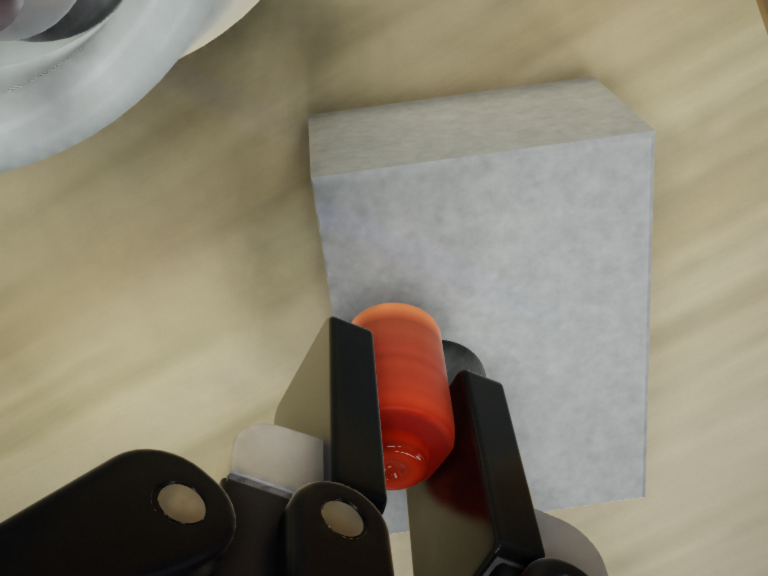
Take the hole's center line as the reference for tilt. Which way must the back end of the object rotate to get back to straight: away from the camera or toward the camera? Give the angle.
Toward the camera, 12°

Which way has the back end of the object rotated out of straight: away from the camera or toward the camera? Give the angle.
Away from the camera, 12°

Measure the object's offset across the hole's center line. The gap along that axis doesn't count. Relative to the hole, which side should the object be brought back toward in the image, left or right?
Right

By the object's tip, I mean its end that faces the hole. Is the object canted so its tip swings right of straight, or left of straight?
Right

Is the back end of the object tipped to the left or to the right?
left

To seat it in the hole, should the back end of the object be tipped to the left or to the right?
right

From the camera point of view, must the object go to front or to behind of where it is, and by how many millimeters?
To behind, 13 mm
